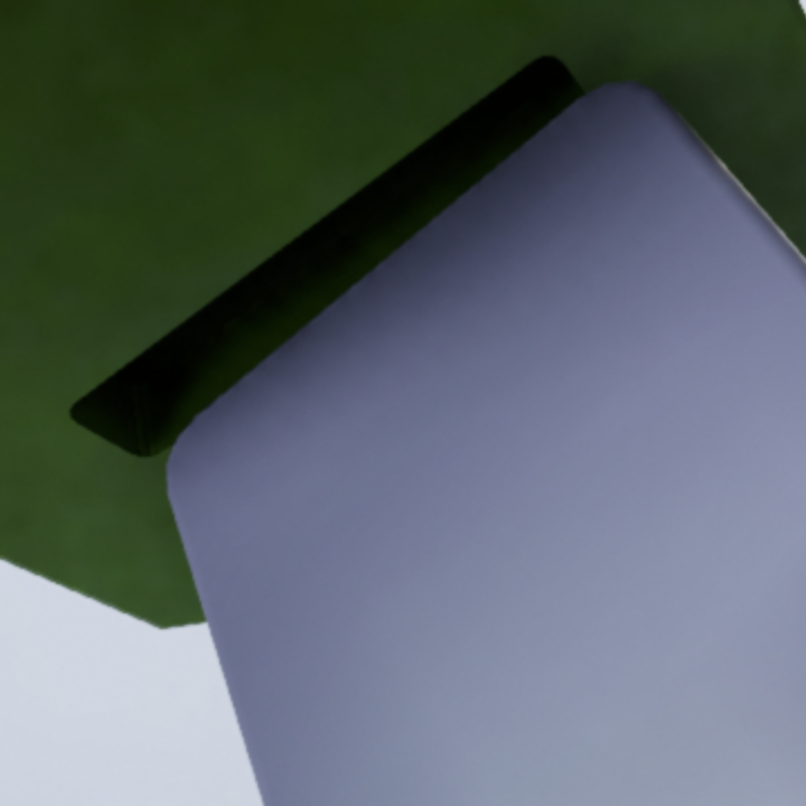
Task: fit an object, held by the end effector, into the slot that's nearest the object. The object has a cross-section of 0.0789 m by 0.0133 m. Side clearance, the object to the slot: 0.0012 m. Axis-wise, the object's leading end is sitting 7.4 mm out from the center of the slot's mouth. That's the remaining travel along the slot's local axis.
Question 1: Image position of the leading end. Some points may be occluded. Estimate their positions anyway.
x=404, y=281
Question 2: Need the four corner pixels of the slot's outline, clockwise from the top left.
x=60, y=413, x=551, y=47, x=611, y=127, x=146, y=462
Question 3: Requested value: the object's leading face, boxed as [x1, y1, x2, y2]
[166, 68, 645, 466]
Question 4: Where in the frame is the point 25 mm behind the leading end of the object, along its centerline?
x=477, y=416
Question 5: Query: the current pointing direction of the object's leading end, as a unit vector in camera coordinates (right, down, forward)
[-0.41, -0.69, 0.60]
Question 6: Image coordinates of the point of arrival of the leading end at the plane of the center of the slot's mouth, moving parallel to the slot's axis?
x=391, y=245
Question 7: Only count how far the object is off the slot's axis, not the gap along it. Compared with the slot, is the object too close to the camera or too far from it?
Too close
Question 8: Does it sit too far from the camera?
No.
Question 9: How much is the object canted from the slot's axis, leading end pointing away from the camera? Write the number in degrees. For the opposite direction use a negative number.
-2.0
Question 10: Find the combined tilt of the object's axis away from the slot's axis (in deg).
6.3
